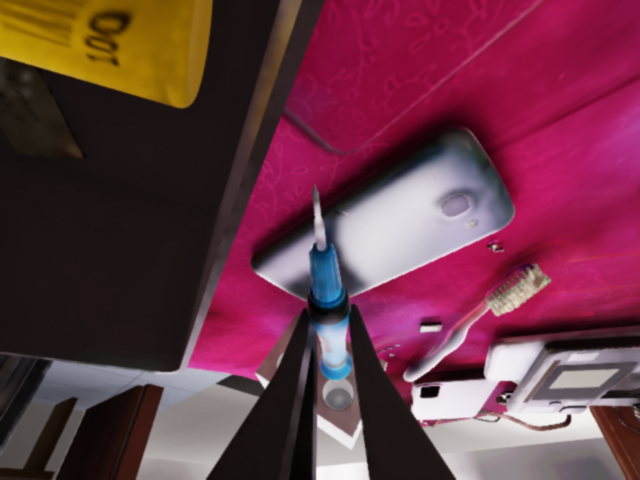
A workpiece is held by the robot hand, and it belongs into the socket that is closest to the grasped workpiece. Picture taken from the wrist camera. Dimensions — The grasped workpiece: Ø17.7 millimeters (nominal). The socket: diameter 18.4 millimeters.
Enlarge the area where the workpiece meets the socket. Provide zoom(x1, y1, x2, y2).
zoom(260, 260, 420, 420)
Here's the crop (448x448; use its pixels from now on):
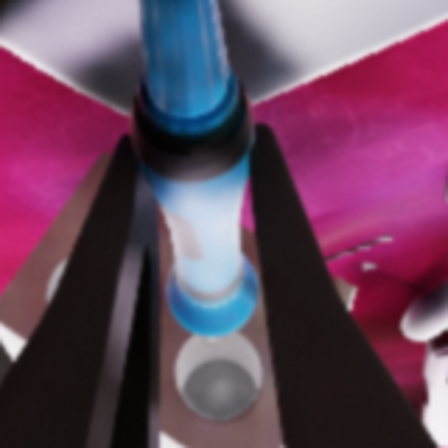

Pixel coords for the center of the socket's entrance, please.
[218, 372]

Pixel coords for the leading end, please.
[212, 290]

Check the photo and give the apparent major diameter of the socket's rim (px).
93

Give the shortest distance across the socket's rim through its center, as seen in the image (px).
86

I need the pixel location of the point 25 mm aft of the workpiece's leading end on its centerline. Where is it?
[206, 237]

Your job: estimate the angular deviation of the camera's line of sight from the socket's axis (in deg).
15.6

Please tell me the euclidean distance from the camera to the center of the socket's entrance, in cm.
20.8 cm

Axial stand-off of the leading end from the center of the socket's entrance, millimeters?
31.7 mm

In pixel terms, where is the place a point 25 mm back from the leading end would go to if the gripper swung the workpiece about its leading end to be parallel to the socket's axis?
[208, 235]

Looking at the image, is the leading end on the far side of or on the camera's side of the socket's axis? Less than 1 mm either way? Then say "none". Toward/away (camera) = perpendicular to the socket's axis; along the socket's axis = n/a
Far side

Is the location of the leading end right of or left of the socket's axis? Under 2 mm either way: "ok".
ok

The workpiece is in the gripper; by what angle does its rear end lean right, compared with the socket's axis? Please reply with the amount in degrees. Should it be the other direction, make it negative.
-1.1

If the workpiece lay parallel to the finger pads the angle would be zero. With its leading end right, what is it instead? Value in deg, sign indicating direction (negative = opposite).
-2.6

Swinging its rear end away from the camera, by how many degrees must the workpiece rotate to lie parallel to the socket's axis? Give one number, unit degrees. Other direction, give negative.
0.4

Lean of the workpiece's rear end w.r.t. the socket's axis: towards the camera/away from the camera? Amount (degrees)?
0.4° towards
